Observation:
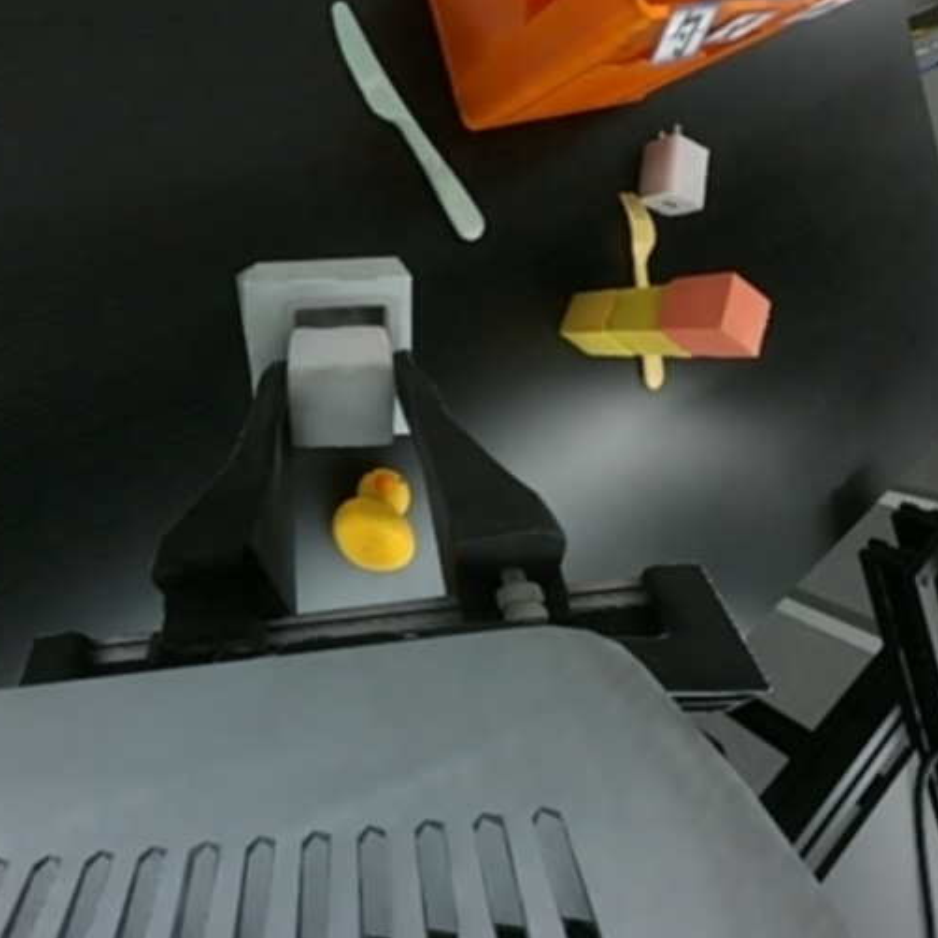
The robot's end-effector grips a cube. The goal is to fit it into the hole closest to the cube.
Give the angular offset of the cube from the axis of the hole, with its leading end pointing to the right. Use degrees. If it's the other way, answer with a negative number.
0

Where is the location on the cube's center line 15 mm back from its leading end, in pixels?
(339, 387)

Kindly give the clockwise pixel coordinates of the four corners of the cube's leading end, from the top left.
(290, 326), (384, 323), (383, 401), (295, 403)

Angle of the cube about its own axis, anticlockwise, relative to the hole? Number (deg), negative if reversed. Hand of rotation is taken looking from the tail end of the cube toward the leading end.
-1

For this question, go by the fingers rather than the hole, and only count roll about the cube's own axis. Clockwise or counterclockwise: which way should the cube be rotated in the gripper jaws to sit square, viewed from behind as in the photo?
Counterclockwise

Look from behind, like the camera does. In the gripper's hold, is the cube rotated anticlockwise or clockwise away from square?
It's rotated clockwise by 7 degrees.

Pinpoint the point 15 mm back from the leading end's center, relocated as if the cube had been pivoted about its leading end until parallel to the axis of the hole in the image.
(339, 383)

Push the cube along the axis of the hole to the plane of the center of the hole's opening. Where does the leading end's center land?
(338, 359)

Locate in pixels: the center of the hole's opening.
(341, 351)

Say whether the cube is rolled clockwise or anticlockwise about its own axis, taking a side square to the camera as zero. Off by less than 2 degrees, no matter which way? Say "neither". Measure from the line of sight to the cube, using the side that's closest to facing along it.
neither

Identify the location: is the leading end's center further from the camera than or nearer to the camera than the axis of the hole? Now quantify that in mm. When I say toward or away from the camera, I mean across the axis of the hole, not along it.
3.2 mm further

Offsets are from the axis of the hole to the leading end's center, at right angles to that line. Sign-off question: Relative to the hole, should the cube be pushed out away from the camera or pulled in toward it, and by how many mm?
In toward the camera, 3.2 mm

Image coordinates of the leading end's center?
(338, 365)

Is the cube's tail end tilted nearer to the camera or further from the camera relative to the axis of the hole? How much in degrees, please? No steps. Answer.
5 degrees further
